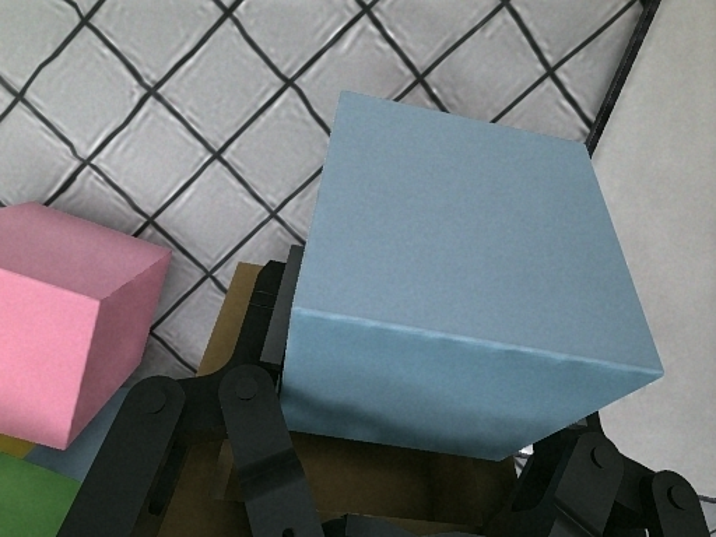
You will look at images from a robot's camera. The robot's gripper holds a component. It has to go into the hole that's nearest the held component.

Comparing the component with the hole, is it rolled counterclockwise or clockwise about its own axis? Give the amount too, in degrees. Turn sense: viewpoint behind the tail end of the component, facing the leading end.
2° clockwise
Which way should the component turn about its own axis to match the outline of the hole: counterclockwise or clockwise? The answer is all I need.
counterclockwise
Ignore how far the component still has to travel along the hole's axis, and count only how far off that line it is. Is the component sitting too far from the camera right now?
Yes
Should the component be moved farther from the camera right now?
No
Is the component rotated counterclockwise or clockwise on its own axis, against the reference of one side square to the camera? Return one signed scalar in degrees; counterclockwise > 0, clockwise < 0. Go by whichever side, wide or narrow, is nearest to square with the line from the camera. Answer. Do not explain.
23
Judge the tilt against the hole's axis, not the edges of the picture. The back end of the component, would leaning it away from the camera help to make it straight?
Yes
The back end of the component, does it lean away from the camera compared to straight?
No
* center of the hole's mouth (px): x=355, y=392
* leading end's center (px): x=395, y=344
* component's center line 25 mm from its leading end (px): x=415, y=308
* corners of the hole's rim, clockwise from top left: x=264, y=295, x=449, y=324, x=484, y=528, x=207, y=497
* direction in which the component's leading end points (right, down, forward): [-0.18, 0.58, 0.79]
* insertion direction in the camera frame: [-0.19, 0.74, 0.64]
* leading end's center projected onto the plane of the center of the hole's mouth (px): x=389, y=358
